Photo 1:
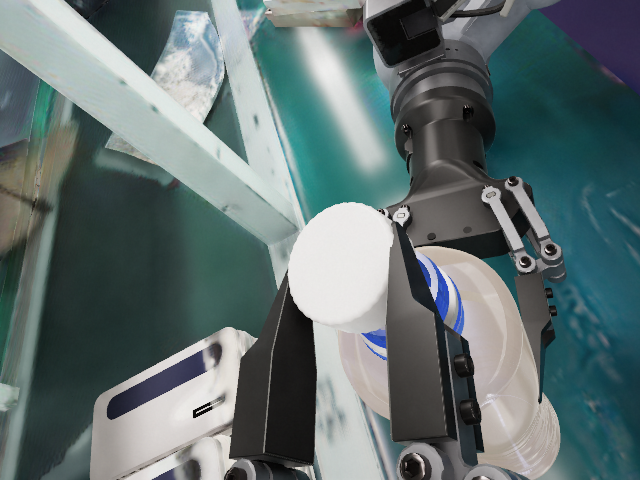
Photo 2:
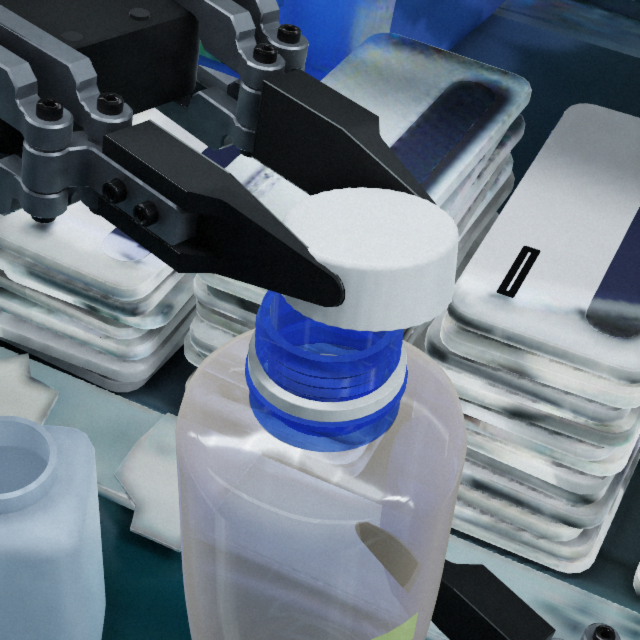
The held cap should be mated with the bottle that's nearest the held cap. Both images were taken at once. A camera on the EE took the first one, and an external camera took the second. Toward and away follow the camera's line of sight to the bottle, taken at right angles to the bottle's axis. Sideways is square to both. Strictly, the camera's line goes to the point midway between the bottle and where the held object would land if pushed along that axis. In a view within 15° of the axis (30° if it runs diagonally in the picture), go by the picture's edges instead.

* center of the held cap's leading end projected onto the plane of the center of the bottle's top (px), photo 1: (370, 282)
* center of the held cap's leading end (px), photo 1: (363, 274)
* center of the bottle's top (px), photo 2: (330, 312)
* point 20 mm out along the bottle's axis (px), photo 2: (336, 239)
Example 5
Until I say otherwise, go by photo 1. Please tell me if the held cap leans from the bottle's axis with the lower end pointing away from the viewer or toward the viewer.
away
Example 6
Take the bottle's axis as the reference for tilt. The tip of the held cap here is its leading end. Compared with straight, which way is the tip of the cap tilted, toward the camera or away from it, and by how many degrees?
Away from the camera, 3°
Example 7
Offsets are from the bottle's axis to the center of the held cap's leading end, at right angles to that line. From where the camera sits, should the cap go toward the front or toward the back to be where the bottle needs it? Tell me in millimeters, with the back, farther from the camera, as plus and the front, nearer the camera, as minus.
-7 mm
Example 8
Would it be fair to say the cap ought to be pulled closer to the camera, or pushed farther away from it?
pulled
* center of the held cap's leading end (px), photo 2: (366, 287)
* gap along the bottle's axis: 6 mm
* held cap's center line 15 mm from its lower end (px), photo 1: (336, 260)
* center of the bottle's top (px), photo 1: (389, 289)
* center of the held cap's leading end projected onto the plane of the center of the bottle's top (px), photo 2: (364, 308)
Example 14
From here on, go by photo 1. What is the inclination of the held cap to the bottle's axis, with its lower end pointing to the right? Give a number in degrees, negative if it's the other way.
12
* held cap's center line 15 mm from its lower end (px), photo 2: (370, 224)
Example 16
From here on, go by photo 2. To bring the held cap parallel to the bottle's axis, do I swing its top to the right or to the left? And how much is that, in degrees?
right, 2 degrees
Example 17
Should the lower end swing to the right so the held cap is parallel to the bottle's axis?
no
